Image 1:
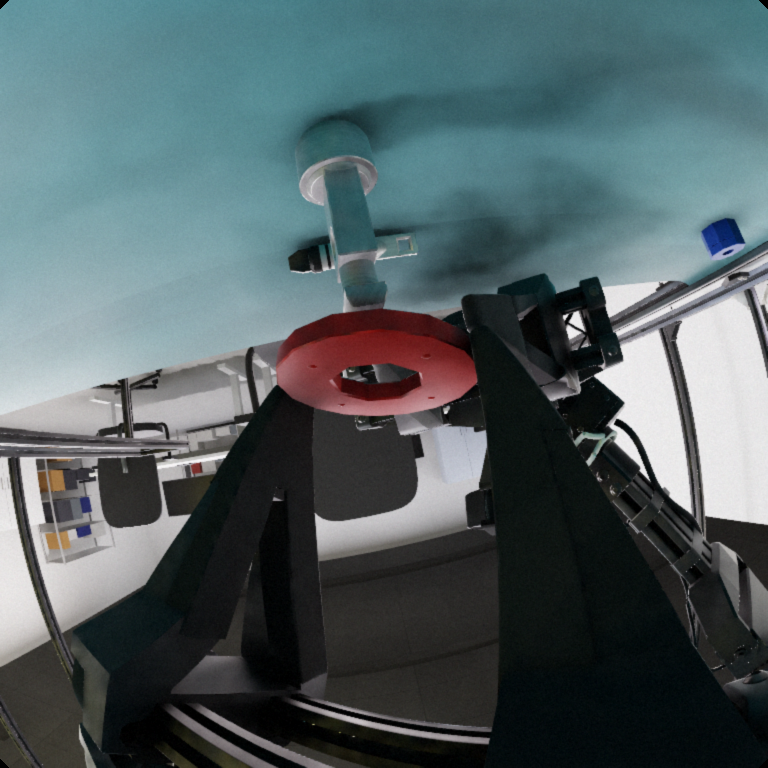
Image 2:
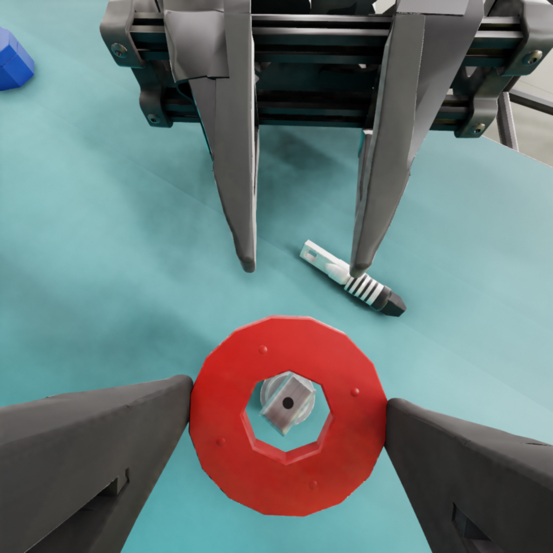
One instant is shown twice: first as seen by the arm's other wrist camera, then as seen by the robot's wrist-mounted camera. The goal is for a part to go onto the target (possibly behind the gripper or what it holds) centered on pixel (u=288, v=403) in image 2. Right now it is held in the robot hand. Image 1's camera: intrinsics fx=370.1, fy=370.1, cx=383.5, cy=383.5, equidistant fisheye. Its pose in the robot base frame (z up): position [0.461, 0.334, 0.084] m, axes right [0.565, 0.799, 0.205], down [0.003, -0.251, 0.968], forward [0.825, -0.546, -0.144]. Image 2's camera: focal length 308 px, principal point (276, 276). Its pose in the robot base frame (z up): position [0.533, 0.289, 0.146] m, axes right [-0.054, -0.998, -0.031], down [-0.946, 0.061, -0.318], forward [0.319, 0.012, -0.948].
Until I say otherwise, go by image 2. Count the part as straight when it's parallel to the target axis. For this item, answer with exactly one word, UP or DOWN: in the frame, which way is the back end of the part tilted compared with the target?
DOWN
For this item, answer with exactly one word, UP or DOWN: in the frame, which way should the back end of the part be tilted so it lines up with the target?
UP
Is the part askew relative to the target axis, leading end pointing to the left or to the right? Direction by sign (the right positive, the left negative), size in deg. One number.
-1
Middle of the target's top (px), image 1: (366, 315)
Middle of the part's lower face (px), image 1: (377, 364)
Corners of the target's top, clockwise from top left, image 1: (351, 306), (387, 301), (379, 322), (348, 327)
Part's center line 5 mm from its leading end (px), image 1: (377, 385)
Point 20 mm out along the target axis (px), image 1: (384, 401)
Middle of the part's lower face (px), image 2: (287, 407)
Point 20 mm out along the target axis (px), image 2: (288, 410)
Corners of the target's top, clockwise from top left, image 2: (292, 373), (314, 393), (283, 434), (261, 413)
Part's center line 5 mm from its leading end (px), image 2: (287, 417)
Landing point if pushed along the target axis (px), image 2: (287, 404)
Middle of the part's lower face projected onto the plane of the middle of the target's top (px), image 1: (367, 314)
